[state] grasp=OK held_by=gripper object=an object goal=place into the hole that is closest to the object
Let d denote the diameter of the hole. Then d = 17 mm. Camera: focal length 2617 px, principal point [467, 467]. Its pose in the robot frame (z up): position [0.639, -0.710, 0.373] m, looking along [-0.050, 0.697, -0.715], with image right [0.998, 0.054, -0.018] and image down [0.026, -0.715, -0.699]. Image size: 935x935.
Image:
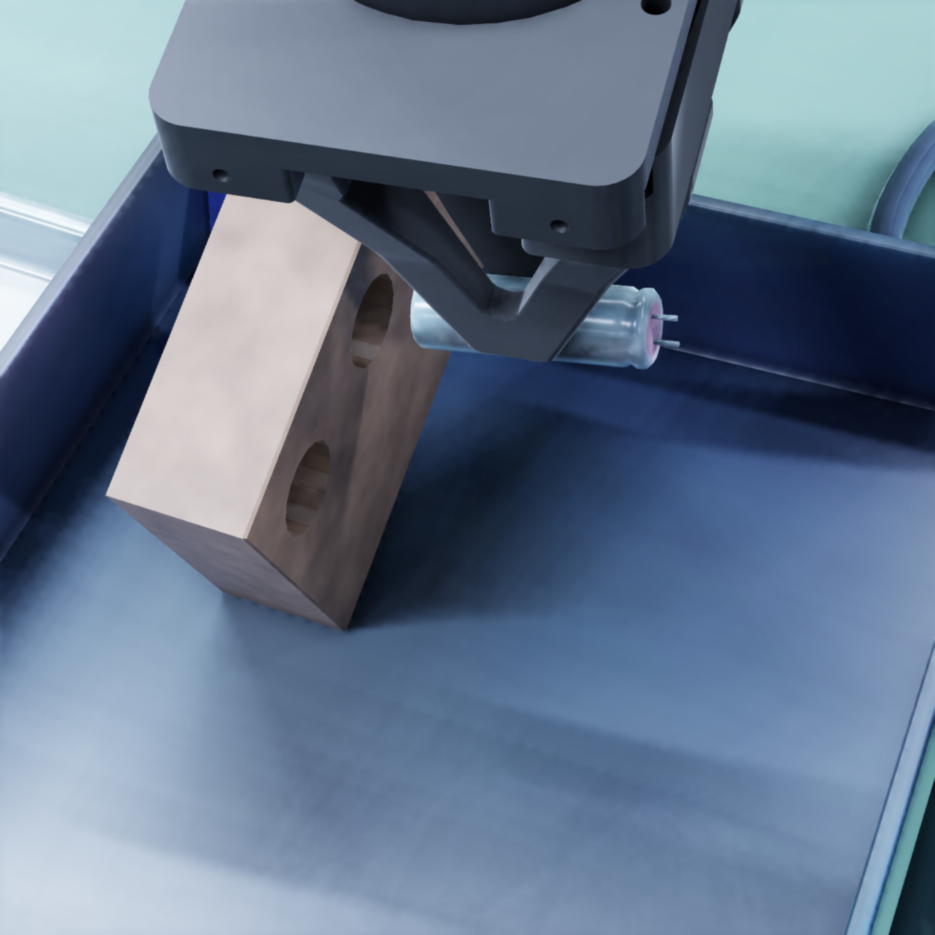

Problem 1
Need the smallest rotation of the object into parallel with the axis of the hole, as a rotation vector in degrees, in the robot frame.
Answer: [3, 7, -7]
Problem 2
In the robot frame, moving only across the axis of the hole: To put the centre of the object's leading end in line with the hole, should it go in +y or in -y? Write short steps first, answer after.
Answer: Move down in the image ≈ 4.6 mm, along [-0.25, -0.67, -0.70]
Move away from the camera ≈ 6.7 mm, along [0.25, 0.66, -0.71]
y: 4.6 × -0.67 + 6.7 × 0.66 = 1.3 mm
So: +y
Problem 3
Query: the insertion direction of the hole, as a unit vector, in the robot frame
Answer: [-0.94, 0.35, 0.00]
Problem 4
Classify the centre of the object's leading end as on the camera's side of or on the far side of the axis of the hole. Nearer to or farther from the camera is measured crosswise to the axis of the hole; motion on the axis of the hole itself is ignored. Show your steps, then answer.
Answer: Leading end at [422, 308], hole at [372, 321]
Gap along the axis ≈ 10.4 mm
Pushed straight in, it lands at [366, 292]
Its miss has a component of 13.3 px towards the camera
Scale that way ≈ 1.98 px/mm
Offset = 13.3 / 1.98 = 6.7 mm
So: Camera's side
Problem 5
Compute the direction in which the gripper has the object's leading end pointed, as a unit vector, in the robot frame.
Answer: [-0.96, 0.24, -0.13]
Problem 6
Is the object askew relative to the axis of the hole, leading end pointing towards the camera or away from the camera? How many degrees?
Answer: Away, 1°
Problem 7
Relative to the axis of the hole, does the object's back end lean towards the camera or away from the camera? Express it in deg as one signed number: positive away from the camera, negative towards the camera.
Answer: -1
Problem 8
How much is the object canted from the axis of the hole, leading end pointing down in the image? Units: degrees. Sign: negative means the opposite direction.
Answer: +10
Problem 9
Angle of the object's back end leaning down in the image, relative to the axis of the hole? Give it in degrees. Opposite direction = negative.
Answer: -10
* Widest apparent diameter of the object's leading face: 80 px
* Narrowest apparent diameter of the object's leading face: 26 px
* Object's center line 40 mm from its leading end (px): [650, 328]
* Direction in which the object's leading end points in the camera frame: [-0.95, -0.10, 0.30]
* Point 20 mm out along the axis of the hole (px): [478, 351]
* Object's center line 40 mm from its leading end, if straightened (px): [643, 370]
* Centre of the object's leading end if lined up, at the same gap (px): [427, 337]
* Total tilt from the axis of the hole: 10°
